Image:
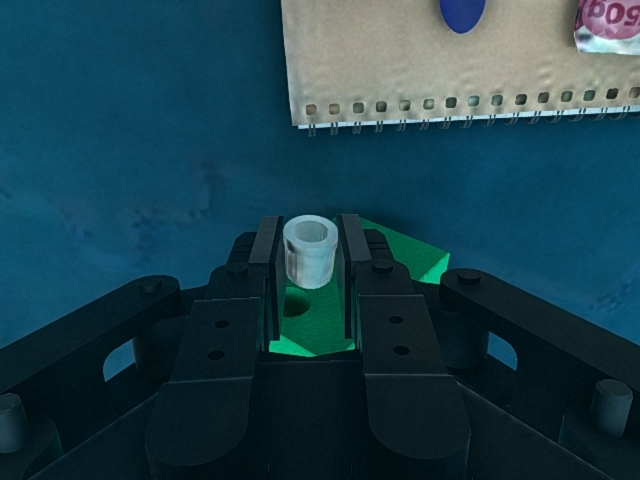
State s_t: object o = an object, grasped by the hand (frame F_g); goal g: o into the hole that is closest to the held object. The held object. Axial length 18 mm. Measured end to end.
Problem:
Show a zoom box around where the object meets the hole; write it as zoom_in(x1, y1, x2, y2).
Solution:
zoom_in(240, 200, 420, 380)
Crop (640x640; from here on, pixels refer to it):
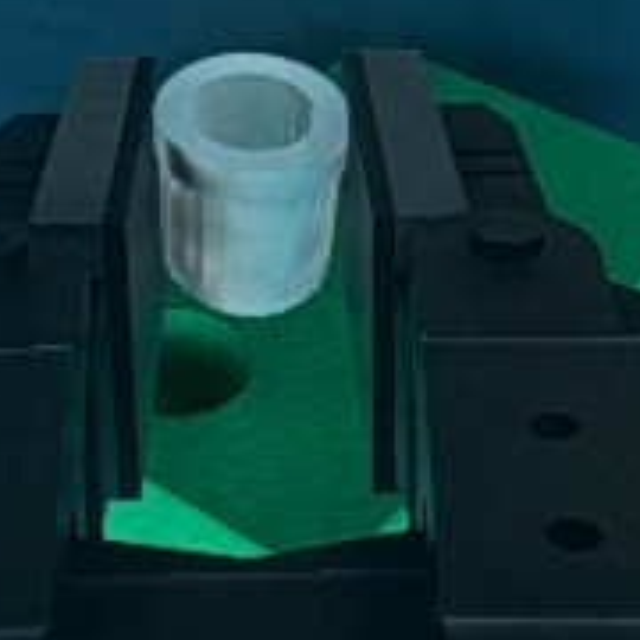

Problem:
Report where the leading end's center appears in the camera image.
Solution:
(246, 271)

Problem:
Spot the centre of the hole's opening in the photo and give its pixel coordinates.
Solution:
(170, 360)

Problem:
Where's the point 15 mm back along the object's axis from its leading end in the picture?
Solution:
(254, 137)

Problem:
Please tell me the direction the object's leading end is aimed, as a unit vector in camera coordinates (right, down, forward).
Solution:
[-0.05, 0.78, 0.62]

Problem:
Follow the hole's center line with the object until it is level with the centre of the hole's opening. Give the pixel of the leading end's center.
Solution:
(241, 422)

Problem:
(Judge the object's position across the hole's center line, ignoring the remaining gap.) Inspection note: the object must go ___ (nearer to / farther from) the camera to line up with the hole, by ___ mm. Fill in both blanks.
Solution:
Farther from, 9 mm

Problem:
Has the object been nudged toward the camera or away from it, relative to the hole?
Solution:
Toward it

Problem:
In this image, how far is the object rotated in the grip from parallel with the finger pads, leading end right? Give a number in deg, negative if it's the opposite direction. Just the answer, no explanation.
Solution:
-3.7

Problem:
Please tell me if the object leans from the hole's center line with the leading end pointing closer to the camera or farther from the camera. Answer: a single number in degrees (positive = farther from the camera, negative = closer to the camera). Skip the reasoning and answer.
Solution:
6.1

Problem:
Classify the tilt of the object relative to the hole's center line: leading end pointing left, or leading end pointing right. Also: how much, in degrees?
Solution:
Left, 0.7°

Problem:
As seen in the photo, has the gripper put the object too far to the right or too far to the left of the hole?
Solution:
It has put it too far to the right.

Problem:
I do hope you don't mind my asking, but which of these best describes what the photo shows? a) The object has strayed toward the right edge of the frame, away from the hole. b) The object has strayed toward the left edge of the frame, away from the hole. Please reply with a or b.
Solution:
a
